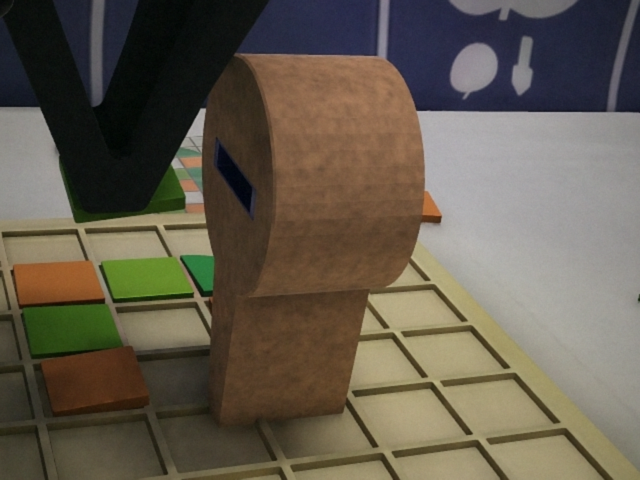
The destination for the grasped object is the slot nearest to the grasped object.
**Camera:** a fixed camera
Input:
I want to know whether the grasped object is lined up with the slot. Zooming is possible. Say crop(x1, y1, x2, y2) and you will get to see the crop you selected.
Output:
crop(0, 50, 270, 320)
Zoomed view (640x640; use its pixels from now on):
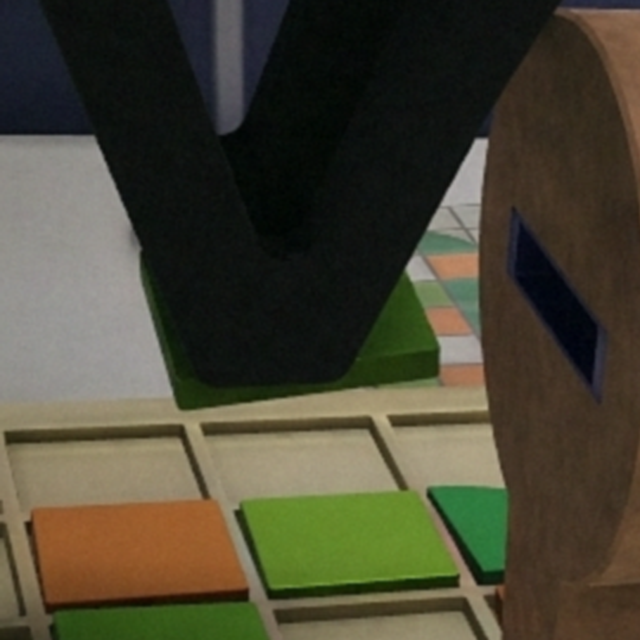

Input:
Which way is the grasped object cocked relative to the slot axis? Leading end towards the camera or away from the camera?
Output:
Towards

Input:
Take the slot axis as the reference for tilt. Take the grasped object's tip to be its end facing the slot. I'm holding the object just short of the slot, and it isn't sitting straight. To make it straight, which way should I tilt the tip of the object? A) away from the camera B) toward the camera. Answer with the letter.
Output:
A

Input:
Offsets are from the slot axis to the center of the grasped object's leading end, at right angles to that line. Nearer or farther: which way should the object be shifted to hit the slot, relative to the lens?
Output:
Nearer

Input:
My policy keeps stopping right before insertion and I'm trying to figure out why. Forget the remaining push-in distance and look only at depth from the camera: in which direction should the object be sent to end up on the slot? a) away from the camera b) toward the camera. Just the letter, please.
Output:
b

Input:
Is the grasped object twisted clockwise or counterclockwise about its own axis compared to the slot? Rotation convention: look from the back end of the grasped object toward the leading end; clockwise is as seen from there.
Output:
Clockwise

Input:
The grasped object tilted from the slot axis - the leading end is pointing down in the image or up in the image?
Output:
Up

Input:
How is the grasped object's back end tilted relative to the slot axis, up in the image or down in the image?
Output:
Down
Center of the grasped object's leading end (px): (412, 297)
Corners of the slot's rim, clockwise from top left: (519, 220), (598, 327), (592, 387), (514, 276)
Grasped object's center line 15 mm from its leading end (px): (268, 312)
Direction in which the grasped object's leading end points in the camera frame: [0.94, -0.13, 0.31]
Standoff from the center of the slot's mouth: 14.5 mm
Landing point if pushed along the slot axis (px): (546, 293)
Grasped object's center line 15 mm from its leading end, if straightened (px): (268, 300)
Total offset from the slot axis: 2.9 mm
